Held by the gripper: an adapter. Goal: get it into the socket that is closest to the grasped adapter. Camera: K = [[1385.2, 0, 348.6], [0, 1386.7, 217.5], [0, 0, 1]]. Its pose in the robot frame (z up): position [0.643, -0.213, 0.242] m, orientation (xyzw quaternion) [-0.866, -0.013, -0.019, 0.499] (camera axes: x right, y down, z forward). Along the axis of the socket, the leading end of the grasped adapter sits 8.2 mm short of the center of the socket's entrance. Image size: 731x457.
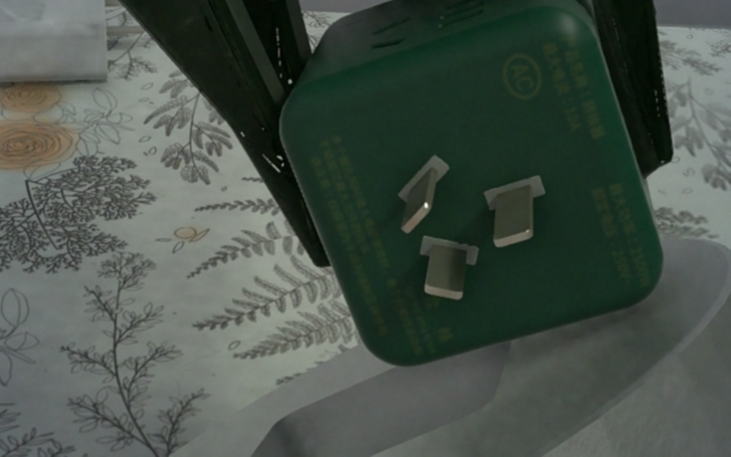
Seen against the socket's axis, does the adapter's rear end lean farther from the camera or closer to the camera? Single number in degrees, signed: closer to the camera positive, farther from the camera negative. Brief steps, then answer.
If it were straight, the adapter would be seen about 79° from end-on
It's seen about 67° from end-on
Its rear end leans 79 - 67 = 12° closer to the camera, so its leading end points farther from the camera
Answer: 12
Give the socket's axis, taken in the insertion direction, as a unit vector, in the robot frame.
[0.49, -0.36, -0.79]
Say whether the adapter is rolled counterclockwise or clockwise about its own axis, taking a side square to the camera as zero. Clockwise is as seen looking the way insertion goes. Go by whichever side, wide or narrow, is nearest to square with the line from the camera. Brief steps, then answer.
Across its leading end, its midline runs from (407, 314) to (643, 248)
Square to the camera, that would run from (407, 322) to (640, 241)
So it's rolled about 8° clockwise
Answer: Clockwise
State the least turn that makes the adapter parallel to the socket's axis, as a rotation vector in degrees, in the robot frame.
[-11, -8, -3]
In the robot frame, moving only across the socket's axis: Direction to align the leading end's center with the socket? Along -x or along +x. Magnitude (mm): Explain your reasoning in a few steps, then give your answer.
Move right ≈ -38.2 mm, along [0.87, 0.21, 0.44]
Move farther from the camera ≈ -7.6 mm, along [0.00, 0.91, -0.42]
x: -38.2 × 0.87 + -7.6 × 0.0 = -33.2 mm
Answer: 33.2 mm -x
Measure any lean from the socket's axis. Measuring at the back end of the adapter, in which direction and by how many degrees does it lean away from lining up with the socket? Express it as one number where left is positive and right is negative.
-5°
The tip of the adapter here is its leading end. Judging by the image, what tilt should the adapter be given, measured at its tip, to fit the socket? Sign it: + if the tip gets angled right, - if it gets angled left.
5°
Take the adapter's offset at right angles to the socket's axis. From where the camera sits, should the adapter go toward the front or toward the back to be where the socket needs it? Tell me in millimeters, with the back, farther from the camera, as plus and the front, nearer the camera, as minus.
-7.6 mm
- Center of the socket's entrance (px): (371, 412)
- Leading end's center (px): (522, 282)
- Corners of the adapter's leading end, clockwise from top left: (417, 261), (633, 198), (654, 307), (395, 378)
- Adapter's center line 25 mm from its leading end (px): (483, 169)
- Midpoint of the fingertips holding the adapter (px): (493, 210)
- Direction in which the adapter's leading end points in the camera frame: [0.35, 0.89, 0.31]
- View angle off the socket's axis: 77 degrees
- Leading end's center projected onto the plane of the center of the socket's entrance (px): (540, 318)
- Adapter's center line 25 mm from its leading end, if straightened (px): (467, 170)
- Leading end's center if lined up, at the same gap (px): (352, 375)
